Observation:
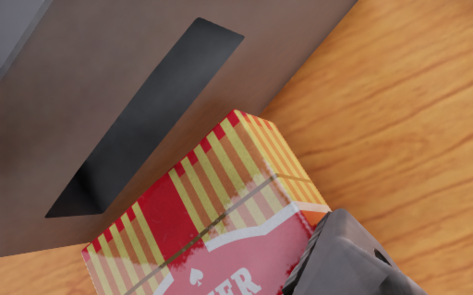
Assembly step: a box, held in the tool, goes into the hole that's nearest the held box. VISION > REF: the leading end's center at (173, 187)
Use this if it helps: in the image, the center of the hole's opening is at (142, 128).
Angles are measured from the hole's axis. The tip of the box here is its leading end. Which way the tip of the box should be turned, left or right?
It should be turned to the left.
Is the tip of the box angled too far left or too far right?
Too far right
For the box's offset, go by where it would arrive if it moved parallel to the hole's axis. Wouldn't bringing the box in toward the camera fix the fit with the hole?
Yes
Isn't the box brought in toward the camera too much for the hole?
No
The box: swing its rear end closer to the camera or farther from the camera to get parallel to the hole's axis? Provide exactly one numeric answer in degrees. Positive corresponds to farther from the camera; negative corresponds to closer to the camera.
4.2
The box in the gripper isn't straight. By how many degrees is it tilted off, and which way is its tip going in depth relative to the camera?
4.2°, tip away from the camera
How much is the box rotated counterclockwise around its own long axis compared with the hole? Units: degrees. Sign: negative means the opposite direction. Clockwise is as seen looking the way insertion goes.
-1.0
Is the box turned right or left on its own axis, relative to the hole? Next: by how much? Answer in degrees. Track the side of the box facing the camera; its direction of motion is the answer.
right, 1.0 deg
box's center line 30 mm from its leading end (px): (220, 277)
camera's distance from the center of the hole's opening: 15.4 cm
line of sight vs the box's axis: 64.1 deg
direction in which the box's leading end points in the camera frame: [-0.47, -0.77, 0.44]
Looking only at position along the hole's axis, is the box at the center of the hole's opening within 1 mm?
no
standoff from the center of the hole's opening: 11.8 mm
